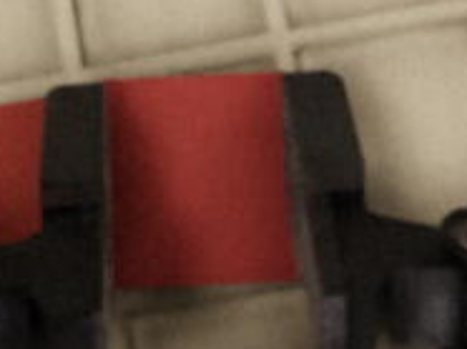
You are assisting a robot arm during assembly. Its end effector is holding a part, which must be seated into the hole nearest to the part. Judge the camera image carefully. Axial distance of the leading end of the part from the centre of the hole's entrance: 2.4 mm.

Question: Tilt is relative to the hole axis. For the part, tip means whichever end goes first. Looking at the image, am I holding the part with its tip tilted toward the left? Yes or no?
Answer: Yes

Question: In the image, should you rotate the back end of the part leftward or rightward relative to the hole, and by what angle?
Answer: Leftward, 7°

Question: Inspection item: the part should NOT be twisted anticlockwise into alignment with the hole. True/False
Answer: False

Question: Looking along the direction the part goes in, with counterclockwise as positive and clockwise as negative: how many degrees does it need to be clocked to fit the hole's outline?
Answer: 8°
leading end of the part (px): (196, 175)
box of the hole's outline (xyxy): [85, 53, 316, 297]
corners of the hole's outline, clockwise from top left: (85, 89), (274, 53), (316, 261), (119, 297)
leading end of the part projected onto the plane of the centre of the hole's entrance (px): (198, 172)
